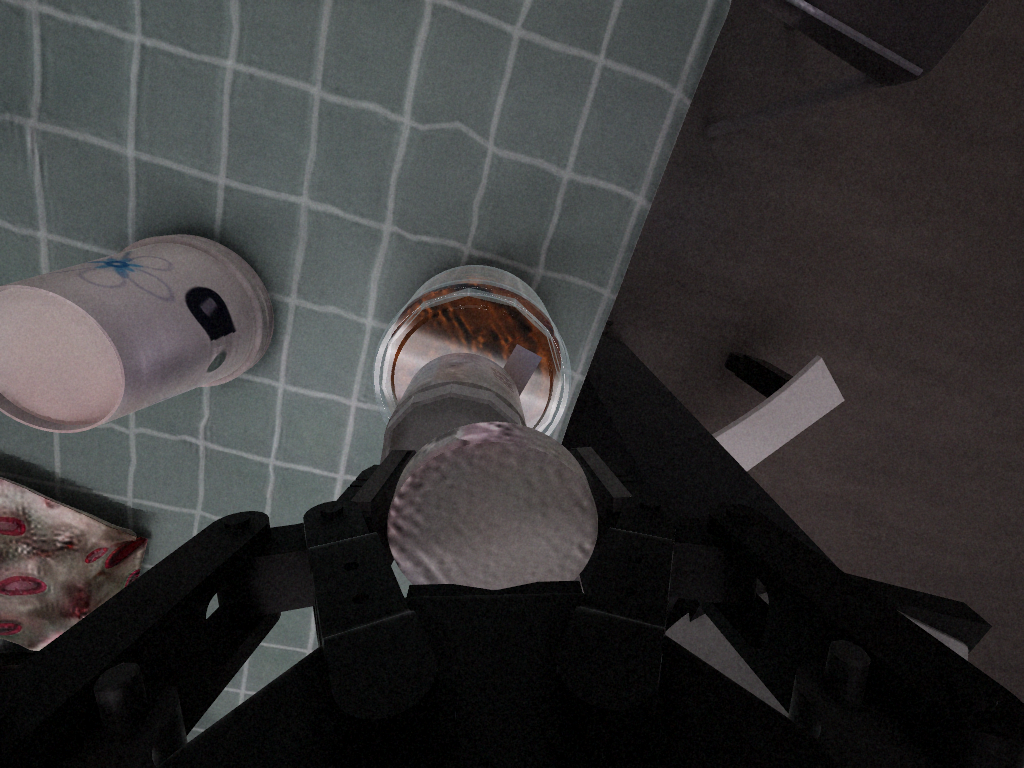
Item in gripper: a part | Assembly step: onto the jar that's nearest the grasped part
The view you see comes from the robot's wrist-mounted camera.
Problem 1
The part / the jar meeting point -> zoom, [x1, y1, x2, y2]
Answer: [190, 280, 610, 700]
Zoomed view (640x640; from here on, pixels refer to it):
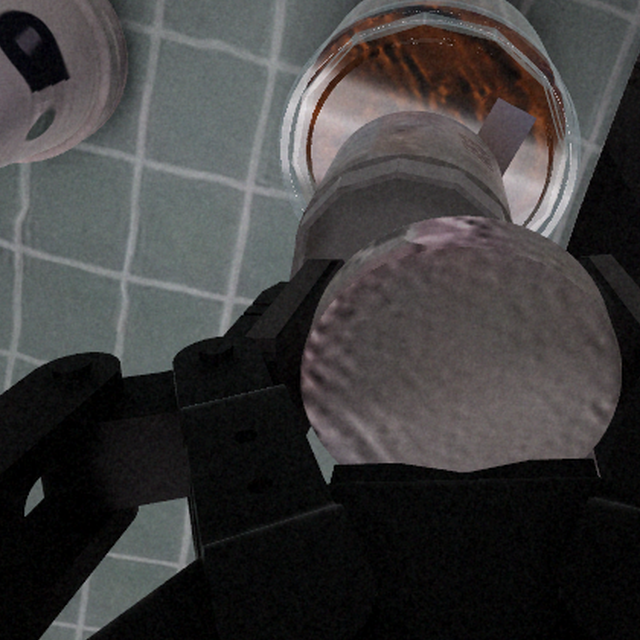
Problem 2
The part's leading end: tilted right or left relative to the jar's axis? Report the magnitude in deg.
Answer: 0°
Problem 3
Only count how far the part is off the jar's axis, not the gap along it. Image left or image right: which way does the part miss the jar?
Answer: Image right
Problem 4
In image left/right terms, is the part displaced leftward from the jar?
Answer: No
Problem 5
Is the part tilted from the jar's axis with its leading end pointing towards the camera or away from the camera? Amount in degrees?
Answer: 1° towards
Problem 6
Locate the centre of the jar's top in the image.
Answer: (404, 277)
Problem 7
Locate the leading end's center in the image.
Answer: (462, 349)
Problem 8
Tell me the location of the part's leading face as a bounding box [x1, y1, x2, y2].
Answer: [311, 216, 610, 465]
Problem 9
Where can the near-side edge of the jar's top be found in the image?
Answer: (409, 171)
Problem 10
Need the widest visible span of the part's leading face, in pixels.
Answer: 299
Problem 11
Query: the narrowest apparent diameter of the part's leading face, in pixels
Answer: 249
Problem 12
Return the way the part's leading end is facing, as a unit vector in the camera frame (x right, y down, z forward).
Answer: [-0.04, -0.37, 0.93]
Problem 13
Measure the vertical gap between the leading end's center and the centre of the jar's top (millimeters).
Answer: 25.1
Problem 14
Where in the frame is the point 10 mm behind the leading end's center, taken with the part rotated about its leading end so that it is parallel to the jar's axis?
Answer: (462, 384)
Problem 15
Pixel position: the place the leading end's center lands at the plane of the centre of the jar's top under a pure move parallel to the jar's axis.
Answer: (461, 280)
